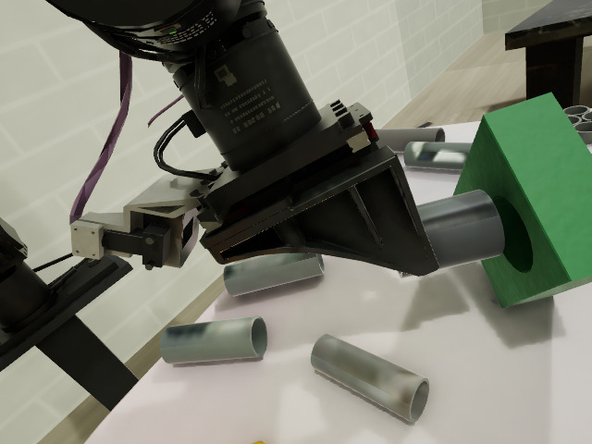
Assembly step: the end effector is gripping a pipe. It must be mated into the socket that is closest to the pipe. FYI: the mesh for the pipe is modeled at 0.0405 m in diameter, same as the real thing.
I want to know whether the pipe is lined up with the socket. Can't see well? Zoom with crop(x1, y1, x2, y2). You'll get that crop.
crop(360, 150, 550, 340)
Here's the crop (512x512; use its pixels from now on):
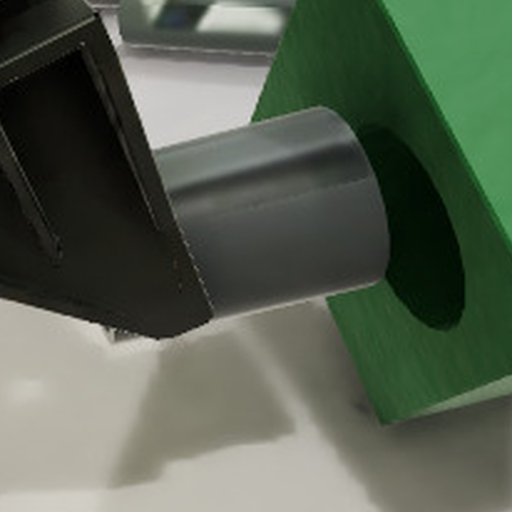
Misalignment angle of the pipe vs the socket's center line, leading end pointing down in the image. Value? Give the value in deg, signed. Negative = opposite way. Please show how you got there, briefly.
Leading end at (341, 195)
30 mm back along its center line: (204, 229)
If it were straight, that would be at (205, 234)
The difference has a component of 5.0 px up in the image
At about 4.48 px/mm, that's 5.0 / 4.48 = 1.1 mm
Its tail end leans asin(1.1 / 30) = 2° that way, so its leading end points down in the image
Final answer: 2
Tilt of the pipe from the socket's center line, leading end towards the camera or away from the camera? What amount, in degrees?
2° away
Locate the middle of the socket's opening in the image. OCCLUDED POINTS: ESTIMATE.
(401, 226)
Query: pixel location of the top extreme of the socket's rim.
(362, 124)
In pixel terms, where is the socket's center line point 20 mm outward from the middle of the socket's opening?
(307, 252)
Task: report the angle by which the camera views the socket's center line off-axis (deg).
70
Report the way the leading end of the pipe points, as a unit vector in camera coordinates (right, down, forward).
[0.96, -0.25, -0.13]
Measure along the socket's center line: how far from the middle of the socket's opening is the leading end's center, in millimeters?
8.6 mm
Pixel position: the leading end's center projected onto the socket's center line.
(361, 237)
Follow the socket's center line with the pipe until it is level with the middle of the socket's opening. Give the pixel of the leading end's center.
(381, 183)
